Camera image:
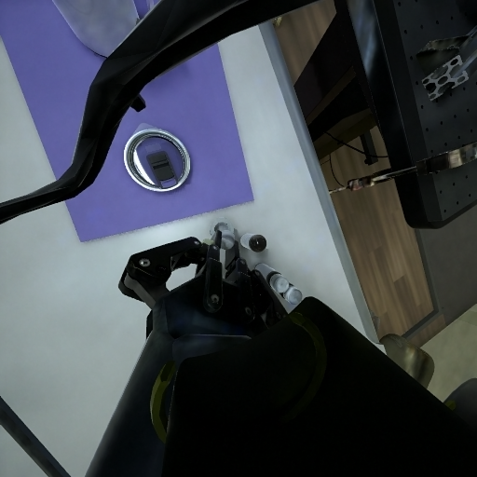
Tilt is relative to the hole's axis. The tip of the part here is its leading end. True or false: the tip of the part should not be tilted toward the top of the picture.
True
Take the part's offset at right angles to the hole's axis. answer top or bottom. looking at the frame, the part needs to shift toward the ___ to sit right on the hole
top
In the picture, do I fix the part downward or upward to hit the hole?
Fix it upward in the picture.
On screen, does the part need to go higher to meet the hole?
Yes
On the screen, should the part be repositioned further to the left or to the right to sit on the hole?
It should be repositioned further to the left.
